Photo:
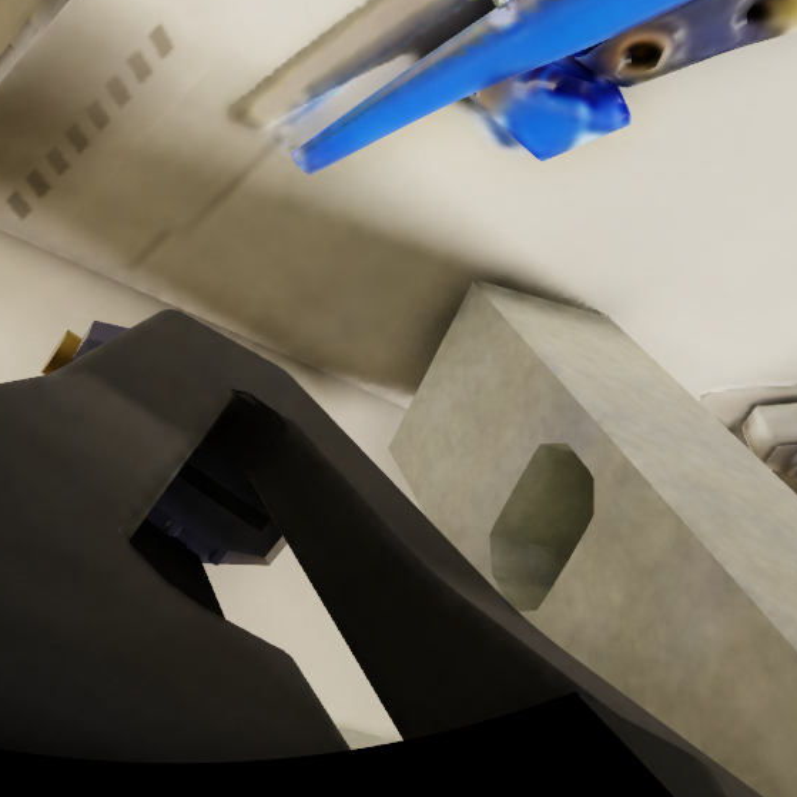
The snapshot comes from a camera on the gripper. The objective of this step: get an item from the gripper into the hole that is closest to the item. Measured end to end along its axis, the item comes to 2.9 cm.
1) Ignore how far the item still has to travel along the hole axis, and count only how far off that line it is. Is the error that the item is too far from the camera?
No

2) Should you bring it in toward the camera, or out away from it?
Out away from it

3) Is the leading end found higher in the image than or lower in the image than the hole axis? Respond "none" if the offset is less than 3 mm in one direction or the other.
Lower

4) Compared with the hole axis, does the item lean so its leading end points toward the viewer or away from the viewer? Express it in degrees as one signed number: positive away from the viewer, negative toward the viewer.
-7.0

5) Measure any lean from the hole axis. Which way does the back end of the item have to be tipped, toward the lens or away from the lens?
Toward the lens

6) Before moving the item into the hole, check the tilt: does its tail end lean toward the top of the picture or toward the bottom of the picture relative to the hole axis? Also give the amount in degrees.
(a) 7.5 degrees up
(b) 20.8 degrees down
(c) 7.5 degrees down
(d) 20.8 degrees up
d

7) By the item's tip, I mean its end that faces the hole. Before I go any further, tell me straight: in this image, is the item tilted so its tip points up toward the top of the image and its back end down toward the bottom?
No
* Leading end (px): x=298, y=516
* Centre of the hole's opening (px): x=538, y=524
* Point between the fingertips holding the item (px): x=167, y=424
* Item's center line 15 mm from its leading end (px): x=170, y=429
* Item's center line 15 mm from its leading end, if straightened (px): x=155, y=486
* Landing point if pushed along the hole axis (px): x=602, y=579
